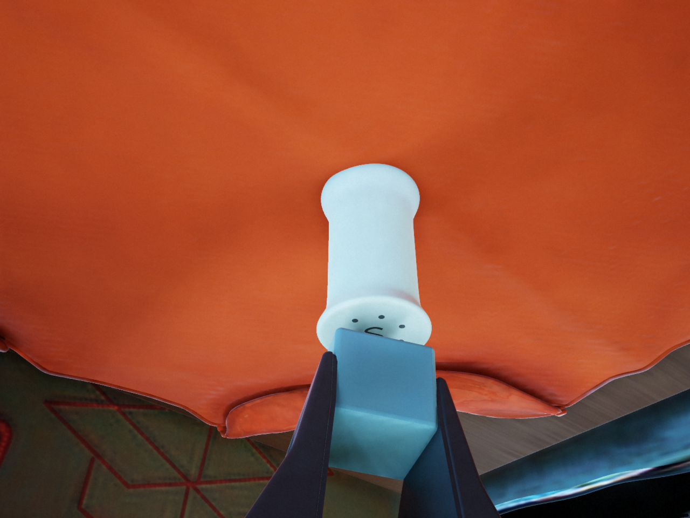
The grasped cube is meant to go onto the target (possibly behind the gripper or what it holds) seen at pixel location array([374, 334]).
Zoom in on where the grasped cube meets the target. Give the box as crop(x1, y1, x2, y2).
crop(260, 240, 510, 490)
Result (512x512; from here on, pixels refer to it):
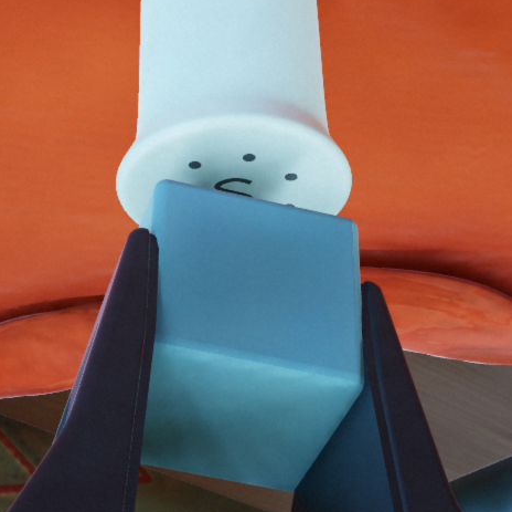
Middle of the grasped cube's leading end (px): (231, 255)
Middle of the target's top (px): (233, 193)
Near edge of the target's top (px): (232, 122)
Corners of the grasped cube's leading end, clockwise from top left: (157, 171), (361, 215), (297, 330), (111, 292)
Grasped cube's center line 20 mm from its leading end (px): (227, 402)
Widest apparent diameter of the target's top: 235 px
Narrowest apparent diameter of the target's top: 132 px
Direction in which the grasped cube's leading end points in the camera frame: [0.05, -0.68, 0.73]
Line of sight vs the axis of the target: 56 degrees
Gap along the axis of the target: 10 mm

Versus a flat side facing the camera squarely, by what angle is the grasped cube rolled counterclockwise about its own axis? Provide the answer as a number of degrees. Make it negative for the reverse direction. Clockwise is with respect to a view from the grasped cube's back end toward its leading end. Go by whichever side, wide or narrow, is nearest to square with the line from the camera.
-15

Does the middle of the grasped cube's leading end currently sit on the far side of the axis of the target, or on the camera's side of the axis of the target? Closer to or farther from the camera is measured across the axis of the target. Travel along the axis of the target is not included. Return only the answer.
Camera's side

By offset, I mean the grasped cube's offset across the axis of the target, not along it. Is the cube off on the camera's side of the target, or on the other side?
the camera's side

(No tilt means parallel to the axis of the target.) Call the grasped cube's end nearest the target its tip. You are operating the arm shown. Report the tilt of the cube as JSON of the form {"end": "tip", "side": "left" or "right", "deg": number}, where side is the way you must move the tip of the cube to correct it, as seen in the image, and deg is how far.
{"end": "tip", "side": "left", "deg": 2}

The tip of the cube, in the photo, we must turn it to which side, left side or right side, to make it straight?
left

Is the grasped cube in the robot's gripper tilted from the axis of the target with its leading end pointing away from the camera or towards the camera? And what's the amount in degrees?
Away, 7 degrees

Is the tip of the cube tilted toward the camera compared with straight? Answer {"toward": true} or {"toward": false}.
{"toward": false}
